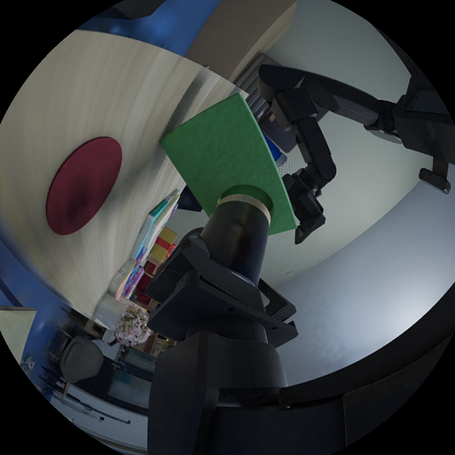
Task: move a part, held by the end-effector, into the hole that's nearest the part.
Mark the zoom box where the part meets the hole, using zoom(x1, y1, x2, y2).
zoom(170, 130, 310, 270)
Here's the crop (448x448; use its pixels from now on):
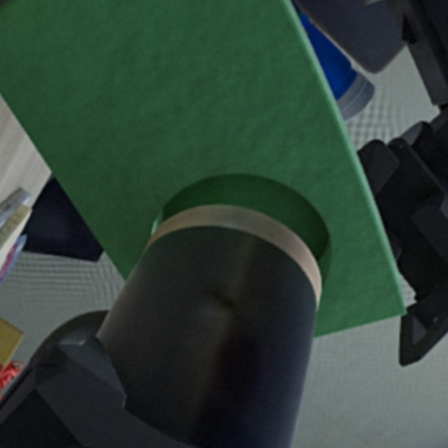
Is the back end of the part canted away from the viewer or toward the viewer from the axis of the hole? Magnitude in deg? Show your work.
If it were straight, the part would be seen about 36° from end-on
It's seen about 45° from end-on
Its back end leans 45 - 36 = 9° away from the viewer, so its leading end points toward the viewer
So: 9 degrees away
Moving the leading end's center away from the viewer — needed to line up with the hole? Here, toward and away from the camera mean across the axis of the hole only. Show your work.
Leading end at (232, 273), hole at (239, 255)
Gap along the axis ≈ 10.0 mm
Pushed straight in, it lands at (235, 260)
Its miss has a component of 5.9 px away from the viewer
Scale that way ≈ 1.84 px/mm
Offset = 5.9 / 1.84 = 3.2 mm
So: no
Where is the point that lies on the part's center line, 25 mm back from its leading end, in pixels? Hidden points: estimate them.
(218, 314)
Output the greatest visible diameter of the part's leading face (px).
173
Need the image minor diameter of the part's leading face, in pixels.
123
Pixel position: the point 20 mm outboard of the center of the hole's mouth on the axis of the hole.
(234, 281)
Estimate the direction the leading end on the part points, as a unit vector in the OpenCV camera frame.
[0.29, -0.71, 0.64]
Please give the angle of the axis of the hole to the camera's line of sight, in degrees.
34
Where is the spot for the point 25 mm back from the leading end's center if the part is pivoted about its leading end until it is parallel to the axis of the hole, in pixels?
(225, 309)
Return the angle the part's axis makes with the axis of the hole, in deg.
10
